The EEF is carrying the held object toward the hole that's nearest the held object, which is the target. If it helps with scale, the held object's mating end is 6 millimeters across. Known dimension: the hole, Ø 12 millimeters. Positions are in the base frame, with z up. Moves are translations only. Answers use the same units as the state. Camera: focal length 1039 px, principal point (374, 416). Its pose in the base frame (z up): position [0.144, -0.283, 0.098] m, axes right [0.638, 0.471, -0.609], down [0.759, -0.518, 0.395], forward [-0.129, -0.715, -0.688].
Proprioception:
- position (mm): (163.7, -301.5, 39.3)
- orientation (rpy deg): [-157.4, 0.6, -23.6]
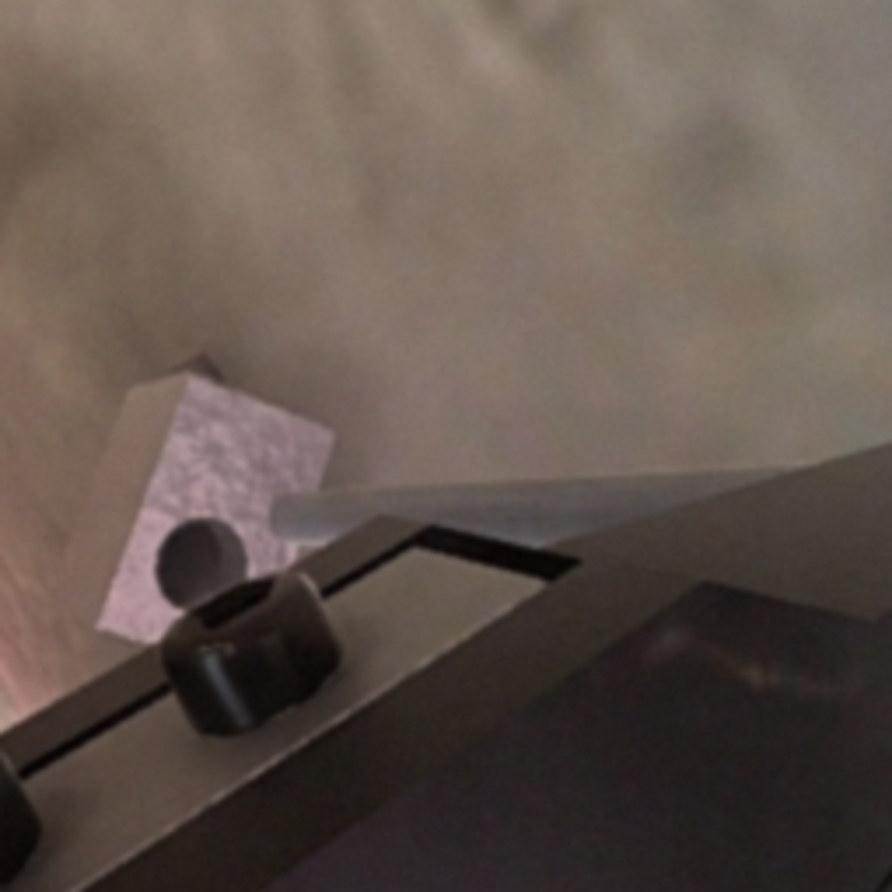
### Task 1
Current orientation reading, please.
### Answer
[-157.4, 0.6, -23.6]

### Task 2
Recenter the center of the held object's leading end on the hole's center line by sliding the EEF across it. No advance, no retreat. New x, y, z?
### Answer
(165.8, -305.1, 46.5)
